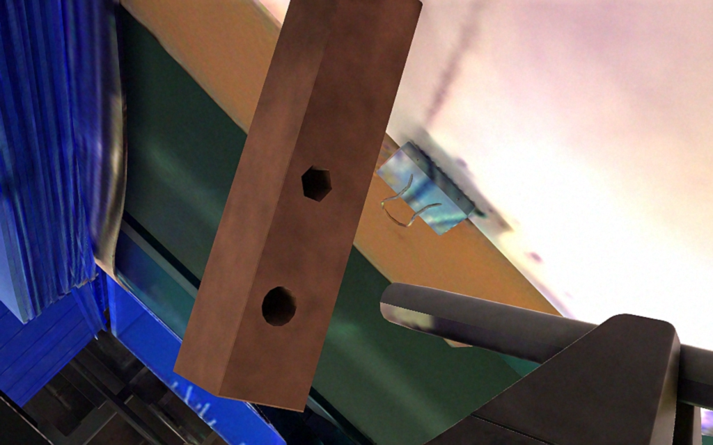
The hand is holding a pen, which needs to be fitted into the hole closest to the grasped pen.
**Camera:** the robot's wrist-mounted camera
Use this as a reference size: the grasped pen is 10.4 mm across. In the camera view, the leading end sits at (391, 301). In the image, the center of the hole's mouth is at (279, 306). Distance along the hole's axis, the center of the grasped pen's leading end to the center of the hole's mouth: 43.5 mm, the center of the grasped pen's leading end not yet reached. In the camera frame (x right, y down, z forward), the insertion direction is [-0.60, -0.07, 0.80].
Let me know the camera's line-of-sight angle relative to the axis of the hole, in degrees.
32 degrees
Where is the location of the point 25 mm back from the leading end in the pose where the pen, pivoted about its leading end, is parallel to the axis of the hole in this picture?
(466, 319)
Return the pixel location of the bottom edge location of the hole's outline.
(273, 326)
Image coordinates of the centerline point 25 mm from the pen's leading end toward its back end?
(471, 320)
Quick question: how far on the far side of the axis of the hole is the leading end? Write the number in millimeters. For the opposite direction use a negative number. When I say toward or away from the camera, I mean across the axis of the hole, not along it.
+2.2
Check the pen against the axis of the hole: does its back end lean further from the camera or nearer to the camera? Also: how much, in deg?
Further, 3 degrees
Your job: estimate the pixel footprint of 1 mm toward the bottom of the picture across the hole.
3.6
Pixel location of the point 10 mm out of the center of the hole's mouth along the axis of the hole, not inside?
(298, 312)
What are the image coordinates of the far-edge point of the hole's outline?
(296, 310)
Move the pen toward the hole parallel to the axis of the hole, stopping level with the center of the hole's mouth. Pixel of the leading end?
(294, 277)
